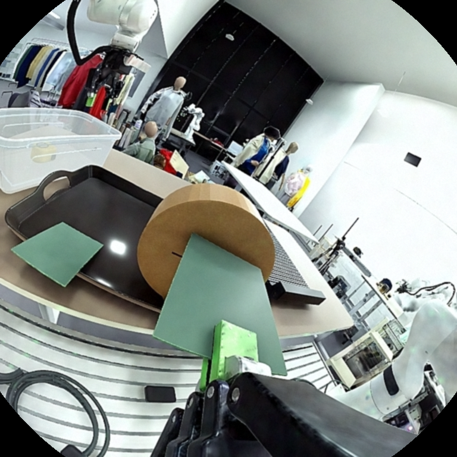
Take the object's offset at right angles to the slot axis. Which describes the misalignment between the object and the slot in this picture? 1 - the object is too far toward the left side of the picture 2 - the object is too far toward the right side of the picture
2

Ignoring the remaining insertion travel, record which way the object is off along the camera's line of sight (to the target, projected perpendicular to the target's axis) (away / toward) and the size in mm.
Toward, 22.9 mm

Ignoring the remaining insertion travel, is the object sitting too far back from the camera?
No.

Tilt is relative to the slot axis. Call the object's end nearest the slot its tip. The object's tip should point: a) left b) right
a

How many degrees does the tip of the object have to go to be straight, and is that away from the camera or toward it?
9°, toward the camera
